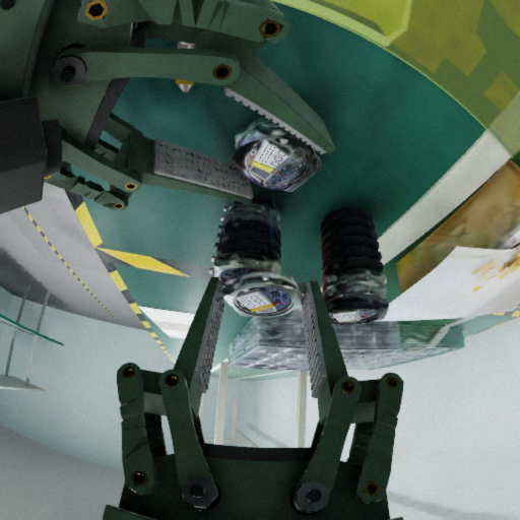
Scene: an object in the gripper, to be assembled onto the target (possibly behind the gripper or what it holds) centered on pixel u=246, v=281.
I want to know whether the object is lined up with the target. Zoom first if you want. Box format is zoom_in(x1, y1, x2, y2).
zoom_in(170, 180, 350, 360)
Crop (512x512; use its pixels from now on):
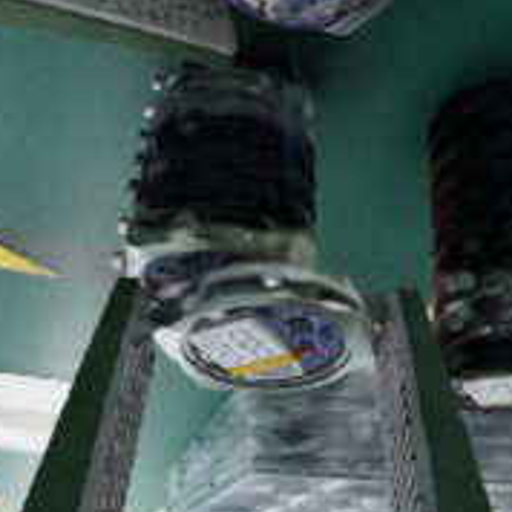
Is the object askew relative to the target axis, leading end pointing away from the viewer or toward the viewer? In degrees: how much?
10° away
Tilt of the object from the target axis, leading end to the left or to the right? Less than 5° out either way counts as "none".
none
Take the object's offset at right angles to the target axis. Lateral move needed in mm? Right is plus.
-11.9 mm
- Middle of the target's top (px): (216, 289)
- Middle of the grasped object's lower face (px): (267, 314)
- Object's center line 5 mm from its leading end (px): (266, 334)
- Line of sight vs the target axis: 66°
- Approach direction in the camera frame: [0.06, -0.88, 0.48]
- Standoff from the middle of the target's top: 5.5 mm
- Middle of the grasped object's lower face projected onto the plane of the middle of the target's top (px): (268, 292)
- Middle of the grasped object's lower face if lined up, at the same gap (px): (215, 311)
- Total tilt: 10°
